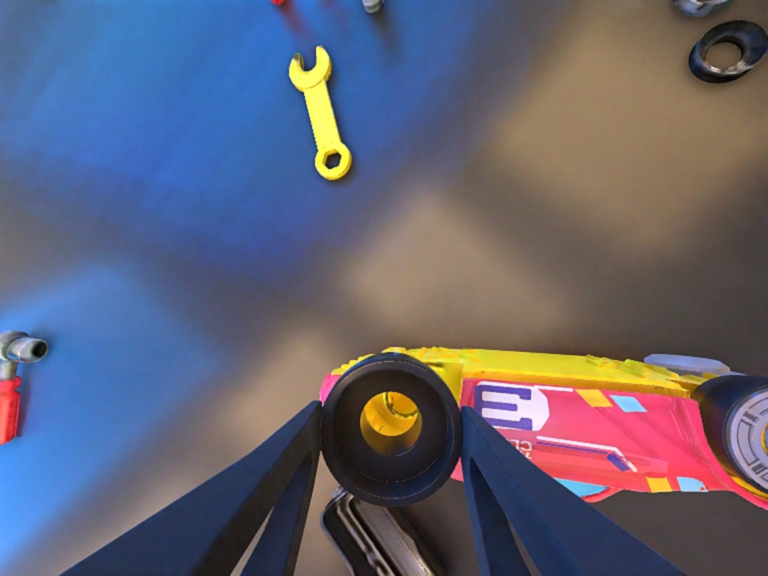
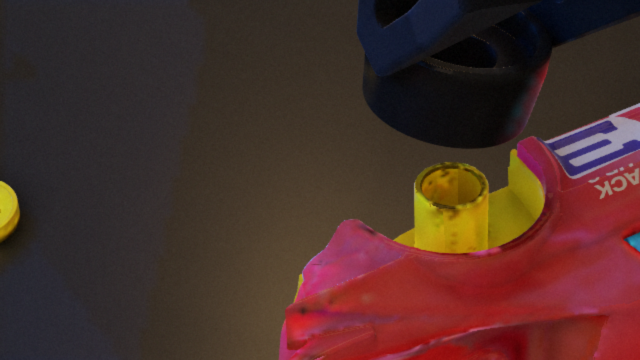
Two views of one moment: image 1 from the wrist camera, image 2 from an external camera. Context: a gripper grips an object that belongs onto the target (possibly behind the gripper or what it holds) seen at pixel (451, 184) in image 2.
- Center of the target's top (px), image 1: (403, 397)
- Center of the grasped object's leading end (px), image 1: (391, 407)
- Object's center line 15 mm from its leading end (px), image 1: (390, 423)
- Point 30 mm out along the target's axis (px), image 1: (388, 419)
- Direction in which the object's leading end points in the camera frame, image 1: [0.03, 0.06, 1.00]
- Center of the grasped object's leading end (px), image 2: (445, 101)
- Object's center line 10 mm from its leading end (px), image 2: (452, 69)
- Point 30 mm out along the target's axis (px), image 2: (451, 96)
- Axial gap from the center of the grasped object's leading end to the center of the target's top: 26.2 mm
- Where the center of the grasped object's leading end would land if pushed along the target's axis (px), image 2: (445, 178)
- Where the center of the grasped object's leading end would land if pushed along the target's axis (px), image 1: (403, 390)
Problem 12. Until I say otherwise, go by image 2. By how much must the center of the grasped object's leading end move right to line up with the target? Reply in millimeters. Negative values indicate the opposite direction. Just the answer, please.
1.7
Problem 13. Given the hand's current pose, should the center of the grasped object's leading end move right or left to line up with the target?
Right
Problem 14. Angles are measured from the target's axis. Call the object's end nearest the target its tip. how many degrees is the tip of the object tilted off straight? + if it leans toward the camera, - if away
+6°
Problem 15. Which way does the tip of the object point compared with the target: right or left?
Left
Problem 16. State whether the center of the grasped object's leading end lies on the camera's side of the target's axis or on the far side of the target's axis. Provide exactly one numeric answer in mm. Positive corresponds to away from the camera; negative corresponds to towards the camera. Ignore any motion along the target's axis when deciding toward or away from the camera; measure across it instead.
2.8
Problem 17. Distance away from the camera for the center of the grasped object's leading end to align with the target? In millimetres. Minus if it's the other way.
-2.8
